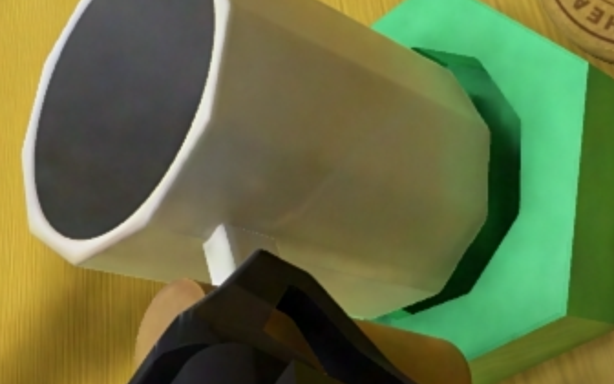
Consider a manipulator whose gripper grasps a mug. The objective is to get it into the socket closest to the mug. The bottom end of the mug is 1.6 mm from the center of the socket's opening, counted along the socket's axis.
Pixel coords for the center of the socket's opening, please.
(405, 175)
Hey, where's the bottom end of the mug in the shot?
(388, 184)
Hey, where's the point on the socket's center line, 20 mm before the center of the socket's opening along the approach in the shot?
(365, 161)
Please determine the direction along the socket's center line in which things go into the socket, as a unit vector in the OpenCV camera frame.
[0.66, 0.32, 0.68]
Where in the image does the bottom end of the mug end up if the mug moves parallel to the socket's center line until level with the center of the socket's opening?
(391, 185)
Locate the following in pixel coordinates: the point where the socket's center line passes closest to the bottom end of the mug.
(402, 174)
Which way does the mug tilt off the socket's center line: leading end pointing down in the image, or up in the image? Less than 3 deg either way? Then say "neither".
neither
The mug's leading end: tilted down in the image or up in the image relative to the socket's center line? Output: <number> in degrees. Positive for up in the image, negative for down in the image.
-1
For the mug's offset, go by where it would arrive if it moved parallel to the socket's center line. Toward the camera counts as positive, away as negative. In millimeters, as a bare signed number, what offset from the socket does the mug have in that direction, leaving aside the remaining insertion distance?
-4.6
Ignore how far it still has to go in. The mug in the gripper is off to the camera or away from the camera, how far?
Away from the camera, 4.6 mm.
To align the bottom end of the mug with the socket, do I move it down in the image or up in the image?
up
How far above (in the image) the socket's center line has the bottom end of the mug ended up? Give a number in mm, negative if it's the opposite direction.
-4.4
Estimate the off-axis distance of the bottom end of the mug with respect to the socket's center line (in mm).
6.4
